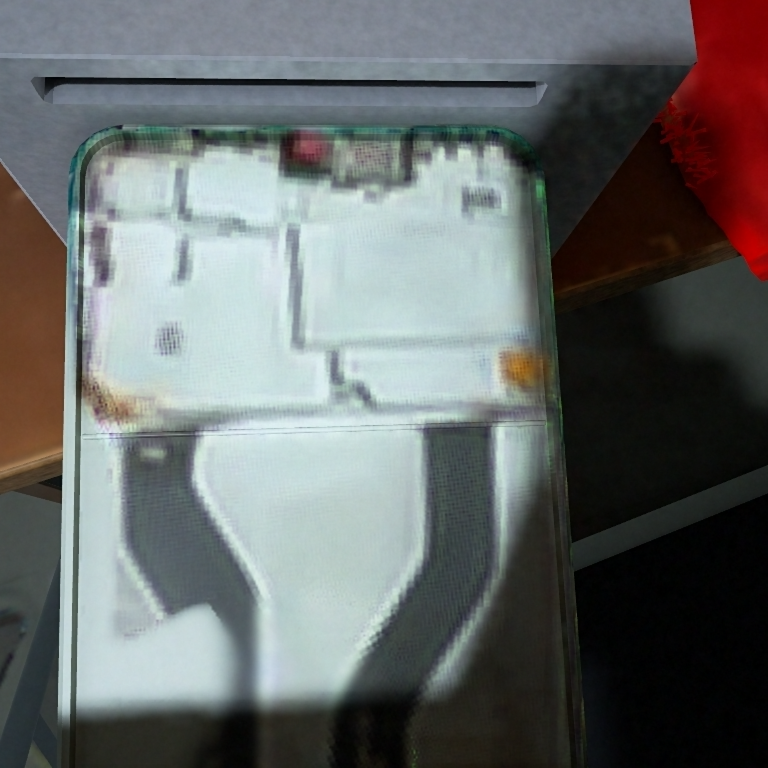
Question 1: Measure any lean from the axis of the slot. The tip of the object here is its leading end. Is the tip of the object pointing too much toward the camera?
Yes
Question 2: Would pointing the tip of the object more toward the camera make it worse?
Yes
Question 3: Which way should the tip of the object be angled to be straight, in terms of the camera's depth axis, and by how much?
Away from the camera, 4°
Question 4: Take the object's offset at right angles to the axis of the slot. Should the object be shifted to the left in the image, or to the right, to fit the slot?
It should be shifted to the left.
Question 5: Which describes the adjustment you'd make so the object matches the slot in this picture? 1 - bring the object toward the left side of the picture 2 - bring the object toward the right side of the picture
1
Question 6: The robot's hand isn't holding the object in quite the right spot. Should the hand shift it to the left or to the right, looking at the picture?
It should shift it to the left.
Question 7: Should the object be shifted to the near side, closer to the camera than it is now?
Yes
